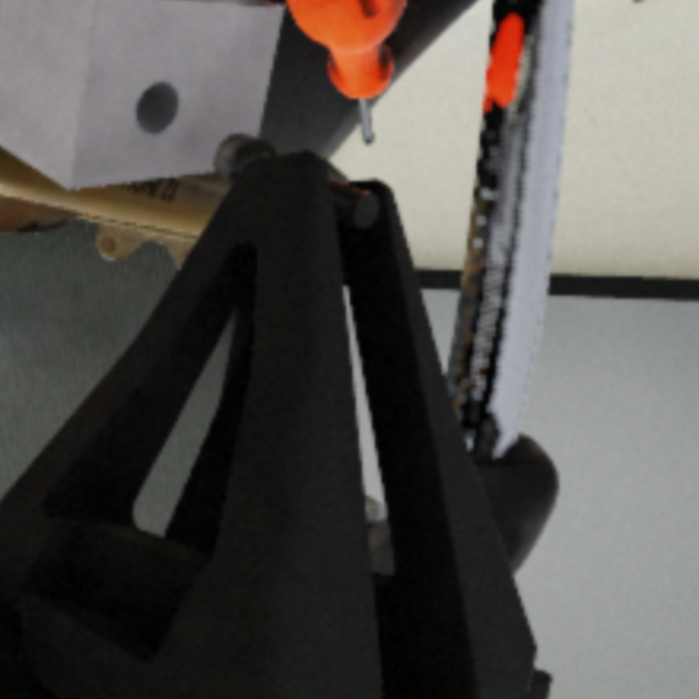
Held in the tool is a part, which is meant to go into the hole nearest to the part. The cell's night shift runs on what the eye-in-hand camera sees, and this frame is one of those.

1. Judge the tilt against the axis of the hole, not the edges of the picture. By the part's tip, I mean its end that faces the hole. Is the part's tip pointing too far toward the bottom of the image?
Yes

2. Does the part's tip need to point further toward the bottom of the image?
No

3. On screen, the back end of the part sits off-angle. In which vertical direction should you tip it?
Down

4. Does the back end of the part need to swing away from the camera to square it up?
Yes

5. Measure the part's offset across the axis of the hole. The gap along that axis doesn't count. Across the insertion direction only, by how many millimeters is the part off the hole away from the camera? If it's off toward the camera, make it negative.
+1.8 mm

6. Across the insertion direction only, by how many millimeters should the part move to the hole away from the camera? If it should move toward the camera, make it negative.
-1.8 mm

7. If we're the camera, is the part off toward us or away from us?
away from us

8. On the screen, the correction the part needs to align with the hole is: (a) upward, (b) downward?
(a) upward

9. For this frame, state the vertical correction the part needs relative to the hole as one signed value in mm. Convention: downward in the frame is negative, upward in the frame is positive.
+2.4 mm

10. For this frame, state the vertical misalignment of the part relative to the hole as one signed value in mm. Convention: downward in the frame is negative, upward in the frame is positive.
-2.4 mm
